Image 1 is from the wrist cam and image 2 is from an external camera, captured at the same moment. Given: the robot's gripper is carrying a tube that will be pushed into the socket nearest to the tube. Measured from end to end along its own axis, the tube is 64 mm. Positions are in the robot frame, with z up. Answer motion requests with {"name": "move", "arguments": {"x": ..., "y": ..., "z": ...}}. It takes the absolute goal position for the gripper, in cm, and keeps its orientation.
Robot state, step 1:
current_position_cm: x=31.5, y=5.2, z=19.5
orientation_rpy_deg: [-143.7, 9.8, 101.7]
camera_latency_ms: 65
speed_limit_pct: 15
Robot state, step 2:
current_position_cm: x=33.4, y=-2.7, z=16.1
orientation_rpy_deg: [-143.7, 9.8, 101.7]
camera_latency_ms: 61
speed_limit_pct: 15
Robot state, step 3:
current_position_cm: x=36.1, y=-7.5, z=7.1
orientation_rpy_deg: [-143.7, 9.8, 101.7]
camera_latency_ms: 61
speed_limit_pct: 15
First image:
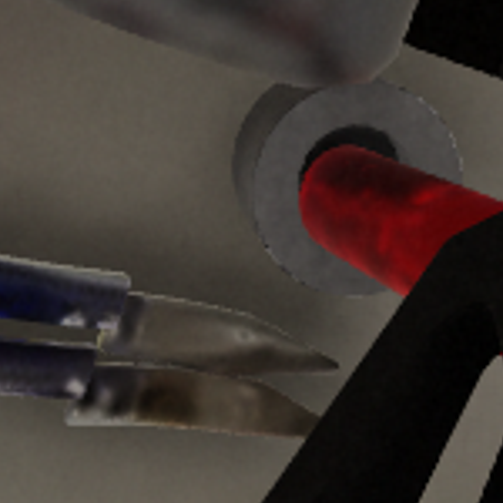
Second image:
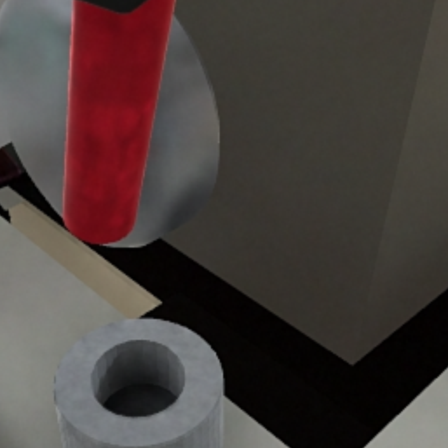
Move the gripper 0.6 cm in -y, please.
{"name": "move", "arguments": {"x": 36.1, "y": -8.1, "z": 7.1}}

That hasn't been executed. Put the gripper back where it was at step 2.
{"name": "move", "arguments": {"x": 33.4, "y": -2.7, "z": 16.1}}

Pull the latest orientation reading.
[-143.7, 9.8, 101.7]
